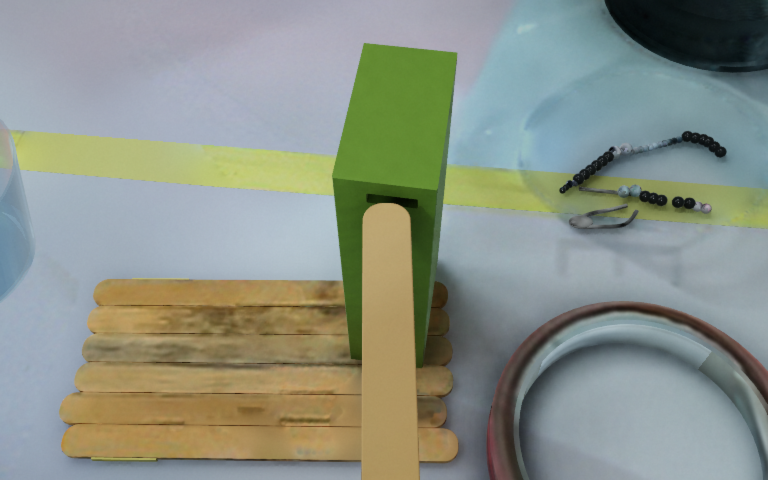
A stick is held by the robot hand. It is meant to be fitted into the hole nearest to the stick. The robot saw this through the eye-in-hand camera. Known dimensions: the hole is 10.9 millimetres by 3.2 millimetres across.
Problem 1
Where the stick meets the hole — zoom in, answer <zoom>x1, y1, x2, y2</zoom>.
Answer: <zoom>230, 60, 500, 330</zoom>
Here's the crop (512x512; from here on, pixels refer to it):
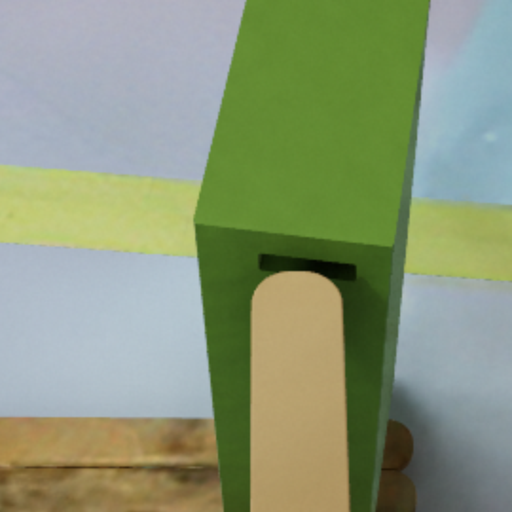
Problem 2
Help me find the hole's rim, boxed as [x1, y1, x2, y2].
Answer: [258, 252, 356, 281]
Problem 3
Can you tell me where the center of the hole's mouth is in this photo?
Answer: [307, 267]
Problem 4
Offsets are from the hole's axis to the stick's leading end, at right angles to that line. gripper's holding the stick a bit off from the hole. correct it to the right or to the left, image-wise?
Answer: to the right
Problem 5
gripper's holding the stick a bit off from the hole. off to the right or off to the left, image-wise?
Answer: to the left
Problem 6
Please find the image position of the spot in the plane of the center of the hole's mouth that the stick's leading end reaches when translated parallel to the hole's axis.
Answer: [302, 244]
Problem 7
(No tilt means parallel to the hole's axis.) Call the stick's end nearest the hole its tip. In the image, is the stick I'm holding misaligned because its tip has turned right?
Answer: No
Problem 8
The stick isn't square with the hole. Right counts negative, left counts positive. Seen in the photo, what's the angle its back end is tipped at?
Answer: -9°
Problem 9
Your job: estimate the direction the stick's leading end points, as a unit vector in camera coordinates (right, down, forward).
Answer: [-0.01, -0.84, 0.55]
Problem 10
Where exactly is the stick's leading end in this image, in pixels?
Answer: [296, 275]
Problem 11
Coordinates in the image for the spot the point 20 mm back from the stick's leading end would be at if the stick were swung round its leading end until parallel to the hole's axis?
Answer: [266, 436]
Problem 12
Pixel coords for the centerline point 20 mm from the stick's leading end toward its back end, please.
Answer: [299, 438]
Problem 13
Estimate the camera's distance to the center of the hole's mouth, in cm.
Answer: 16.5 cm
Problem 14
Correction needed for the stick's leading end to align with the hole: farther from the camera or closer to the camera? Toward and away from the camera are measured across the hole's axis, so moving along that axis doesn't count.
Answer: farther
